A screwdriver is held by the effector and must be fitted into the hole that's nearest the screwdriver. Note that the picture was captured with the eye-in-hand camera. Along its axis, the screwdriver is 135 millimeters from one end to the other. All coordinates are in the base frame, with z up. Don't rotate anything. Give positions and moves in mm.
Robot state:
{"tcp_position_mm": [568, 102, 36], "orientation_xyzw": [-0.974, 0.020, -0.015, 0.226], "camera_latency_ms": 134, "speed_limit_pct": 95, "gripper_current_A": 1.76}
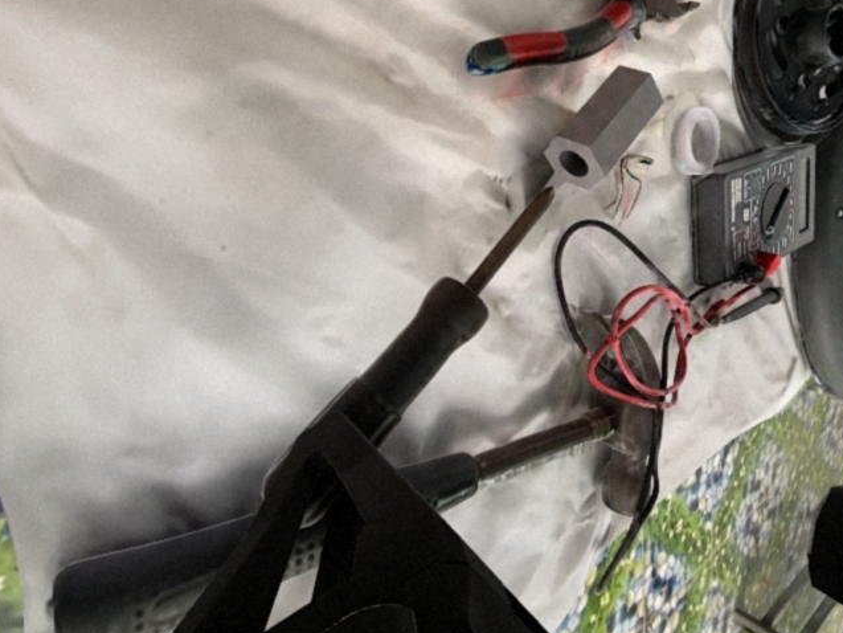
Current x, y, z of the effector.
[568, 102, 36]
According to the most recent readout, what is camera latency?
134 ms
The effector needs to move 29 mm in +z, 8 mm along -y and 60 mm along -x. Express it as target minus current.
[-60, -8, 29]
